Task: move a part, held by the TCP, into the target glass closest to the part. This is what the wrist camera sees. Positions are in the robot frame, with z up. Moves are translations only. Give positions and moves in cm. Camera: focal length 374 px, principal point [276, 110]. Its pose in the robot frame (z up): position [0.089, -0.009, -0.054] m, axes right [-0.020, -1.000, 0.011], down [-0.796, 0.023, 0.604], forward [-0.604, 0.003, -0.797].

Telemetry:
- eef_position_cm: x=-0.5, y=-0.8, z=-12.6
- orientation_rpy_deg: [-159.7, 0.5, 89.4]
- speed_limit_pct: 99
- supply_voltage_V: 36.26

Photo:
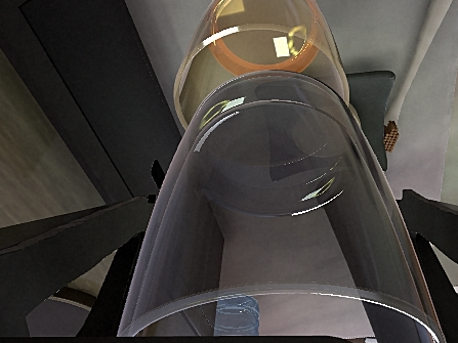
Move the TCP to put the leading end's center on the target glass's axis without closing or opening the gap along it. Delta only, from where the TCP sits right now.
x=0.4, y=0.4, z=0.0
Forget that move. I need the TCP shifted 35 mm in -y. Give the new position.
x=-0.5, y=-4.3, z=-12.6
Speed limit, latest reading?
99%
